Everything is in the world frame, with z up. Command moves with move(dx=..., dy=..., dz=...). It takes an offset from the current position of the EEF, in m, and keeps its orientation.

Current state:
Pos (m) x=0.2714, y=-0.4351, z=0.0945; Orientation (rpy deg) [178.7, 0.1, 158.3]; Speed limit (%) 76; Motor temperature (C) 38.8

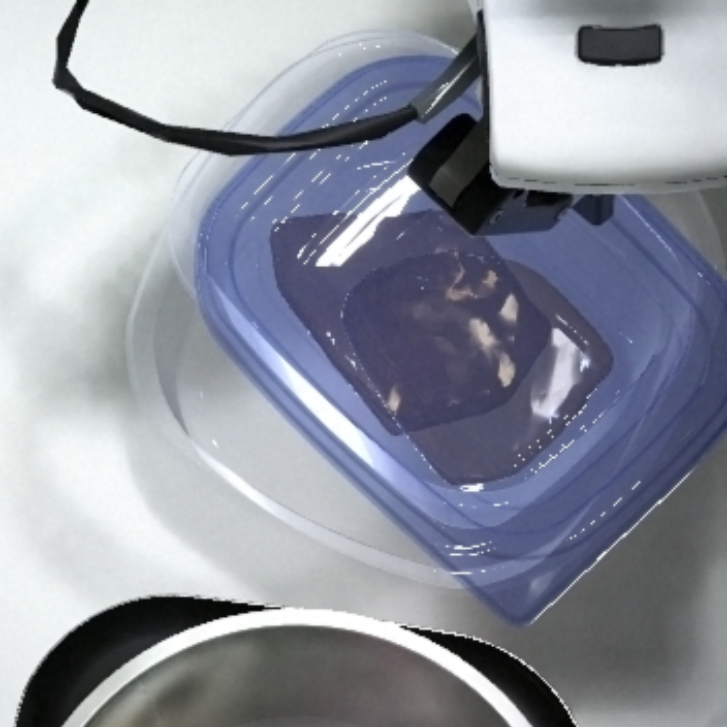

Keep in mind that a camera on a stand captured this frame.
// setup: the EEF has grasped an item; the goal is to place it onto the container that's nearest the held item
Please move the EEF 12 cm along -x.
move(dx=-0.1200, dy=0.0000, dz=0.0000)
